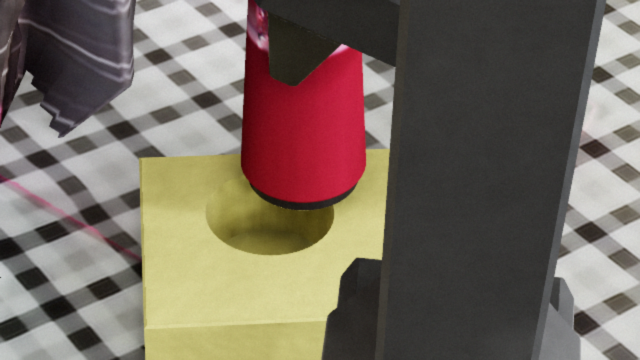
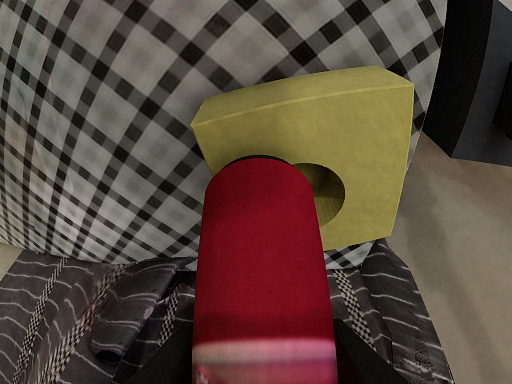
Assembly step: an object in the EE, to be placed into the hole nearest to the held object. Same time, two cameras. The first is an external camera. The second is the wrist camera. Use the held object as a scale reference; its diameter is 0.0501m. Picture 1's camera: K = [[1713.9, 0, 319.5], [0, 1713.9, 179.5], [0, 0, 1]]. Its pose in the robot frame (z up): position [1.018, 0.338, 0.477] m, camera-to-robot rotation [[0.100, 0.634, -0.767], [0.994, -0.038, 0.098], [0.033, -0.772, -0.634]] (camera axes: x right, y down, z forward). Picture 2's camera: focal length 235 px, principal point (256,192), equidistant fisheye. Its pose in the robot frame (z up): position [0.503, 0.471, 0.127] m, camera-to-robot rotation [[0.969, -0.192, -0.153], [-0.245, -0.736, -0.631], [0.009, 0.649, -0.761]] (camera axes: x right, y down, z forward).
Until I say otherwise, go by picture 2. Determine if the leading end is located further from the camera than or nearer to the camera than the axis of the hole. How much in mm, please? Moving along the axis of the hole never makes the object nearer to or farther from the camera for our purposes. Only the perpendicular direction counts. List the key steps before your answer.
Picture 2: leading end at (258,192), hole at (299,203)
Picture 1: leading end at (303,176), hole at (269,212)
Let g be the gap along the axis, d the offset away from picture 2's camera, and s the offset to the right in picture 2
s ≈ -19.8 mm
In picture 2 it looks -9.2 mm out along the axis: 0.7 g + 0.71 d + 0.08 s = -9.2
In picture 1 it looks 13.2 mm across the axis (right is positive): -1.0 d = 13.2
Solving: g = 2.5 mm, d = -13.2 mm
Answer: nearer, 13.2 mm
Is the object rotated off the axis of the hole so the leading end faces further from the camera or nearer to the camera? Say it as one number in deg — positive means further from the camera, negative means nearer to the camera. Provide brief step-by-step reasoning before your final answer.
If it were straight, the object would be seen about 41° from end-on
It's seen about 42° from end-on
Its rear end leans 42 - 41 = 1° further from the camera, so its leading end points nearer to the camera
Answer: -1
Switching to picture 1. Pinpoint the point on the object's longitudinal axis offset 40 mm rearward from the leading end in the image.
(303,96)
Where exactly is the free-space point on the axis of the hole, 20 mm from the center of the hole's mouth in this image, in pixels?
(270,173)
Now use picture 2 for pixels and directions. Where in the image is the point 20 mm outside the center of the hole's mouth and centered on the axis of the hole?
(305,232)
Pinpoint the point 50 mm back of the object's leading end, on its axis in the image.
(261,288)
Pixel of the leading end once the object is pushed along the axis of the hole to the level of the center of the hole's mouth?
(258,188)
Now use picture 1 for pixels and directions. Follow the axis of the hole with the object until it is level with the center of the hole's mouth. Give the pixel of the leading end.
(303,181)
